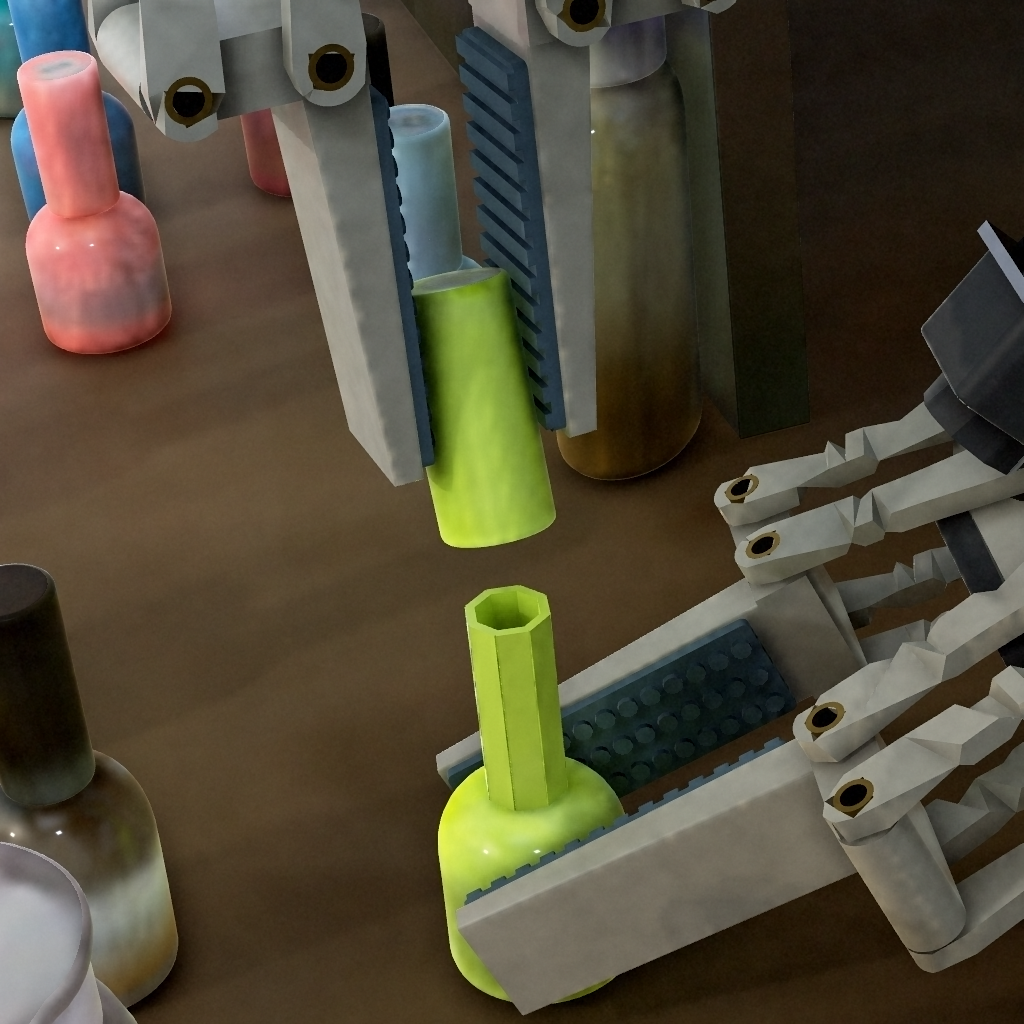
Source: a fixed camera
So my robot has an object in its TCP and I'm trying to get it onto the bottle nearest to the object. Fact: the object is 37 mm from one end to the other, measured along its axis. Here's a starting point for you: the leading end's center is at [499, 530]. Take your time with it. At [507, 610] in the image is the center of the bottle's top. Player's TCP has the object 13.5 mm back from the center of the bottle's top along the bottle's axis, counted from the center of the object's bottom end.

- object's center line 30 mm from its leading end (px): [457, 327]
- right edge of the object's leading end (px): [557, 519]
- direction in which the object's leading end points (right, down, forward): [0.20, 0.95, 0.25]
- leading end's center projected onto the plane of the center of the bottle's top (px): [508, 607]
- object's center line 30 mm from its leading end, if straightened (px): [478, 348]
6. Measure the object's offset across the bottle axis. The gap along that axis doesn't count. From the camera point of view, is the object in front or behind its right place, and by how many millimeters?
Behind, 0.6 mm
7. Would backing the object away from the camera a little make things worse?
Yes
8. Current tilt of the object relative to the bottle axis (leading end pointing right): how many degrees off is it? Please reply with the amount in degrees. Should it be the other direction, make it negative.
5
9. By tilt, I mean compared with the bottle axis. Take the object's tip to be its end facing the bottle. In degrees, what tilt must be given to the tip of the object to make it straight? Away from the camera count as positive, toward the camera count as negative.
+19°
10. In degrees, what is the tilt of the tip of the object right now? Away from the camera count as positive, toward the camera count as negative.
-19°
